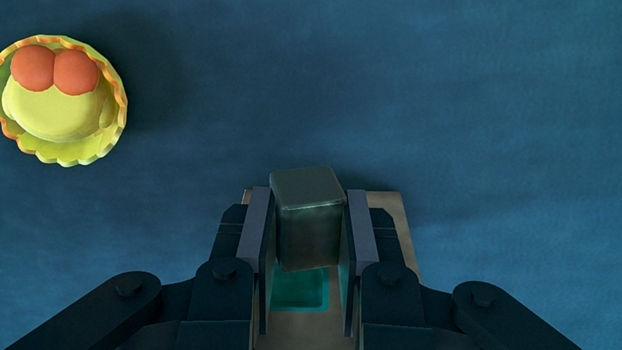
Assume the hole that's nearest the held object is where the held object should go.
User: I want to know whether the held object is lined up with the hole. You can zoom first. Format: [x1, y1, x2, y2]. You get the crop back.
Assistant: [190, 150, 390, 350]
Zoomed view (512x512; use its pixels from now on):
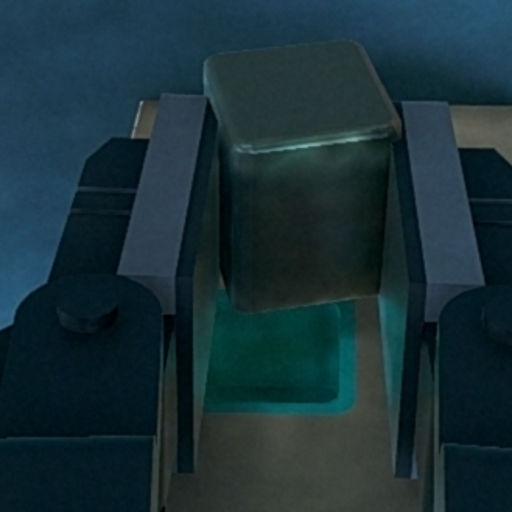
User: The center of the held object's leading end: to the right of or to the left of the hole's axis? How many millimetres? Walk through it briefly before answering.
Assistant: Leading end at [295, 255], hole at [258, 347]
Gap along the axis ≈ 13.0 mm
Pushed straight in, it lands at [295, 347]
Its miss has a component of 36.5 px right
Scale that way ≈ 8.52 px/mm
Offset = 36.5 / 8.52 = 4.3 mm
Final answer: Right, 4.3 mm
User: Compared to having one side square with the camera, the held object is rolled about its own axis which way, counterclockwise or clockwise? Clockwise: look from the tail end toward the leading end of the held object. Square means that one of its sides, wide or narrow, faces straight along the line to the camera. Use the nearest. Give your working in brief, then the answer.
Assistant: Across its leading end, its midline runs from [216, 266] to [371, 244]
Square to the camera, that would run from [215, 253] to [374, 257]
So it's rolled about 15° counterclockwise
Final answer: Counterclockwise
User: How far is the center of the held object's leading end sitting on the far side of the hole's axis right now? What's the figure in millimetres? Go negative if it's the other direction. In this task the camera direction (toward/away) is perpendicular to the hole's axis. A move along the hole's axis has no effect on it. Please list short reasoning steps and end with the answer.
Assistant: Leading end at [295, 255], hole at [258, 347]
Gap along the axis ≈ 13.0 mm
Pushed straight in, it lands at [295, 347]
Its miss has a component of 0.1 px to the far side
Scale that way ≈ 5.38 px/mm
Offset = 0.1 / 5.38 = 0.0 mm
Final answer: 0.0
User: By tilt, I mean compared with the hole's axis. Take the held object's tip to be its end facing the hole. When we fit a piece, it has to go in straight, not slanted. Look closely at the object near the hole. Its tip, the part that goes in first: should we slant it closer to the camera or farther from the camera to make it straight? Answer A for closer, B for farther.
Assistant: A
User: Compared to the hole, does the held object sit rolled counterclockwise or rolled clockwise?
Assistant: Counterclockwise
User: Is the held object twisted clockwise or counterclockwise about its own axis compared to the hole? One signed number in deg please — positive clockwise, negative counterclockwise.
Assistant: -15
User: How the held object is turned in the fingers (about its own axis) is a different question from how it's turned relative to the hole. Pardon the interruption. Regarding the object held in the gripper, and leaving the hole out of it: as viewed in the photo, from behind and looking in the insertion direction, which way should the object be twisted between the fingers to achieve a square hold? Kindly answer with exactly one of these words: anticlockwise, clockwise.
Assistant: clockwise
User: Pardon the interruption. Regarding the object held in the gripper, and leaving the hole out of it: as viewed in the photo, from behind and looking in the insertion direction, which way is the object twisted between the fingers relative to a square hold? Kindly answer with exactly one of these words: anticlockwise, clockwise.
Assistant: anticlockwise
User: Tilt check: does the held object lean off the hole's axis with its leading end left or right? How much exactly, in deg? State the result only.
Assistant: Left, 1°
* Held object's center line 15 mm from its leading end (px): [298, 148]
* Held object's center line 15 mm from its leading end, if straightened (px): [295, 141]
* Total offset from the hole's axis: 4.3 mm
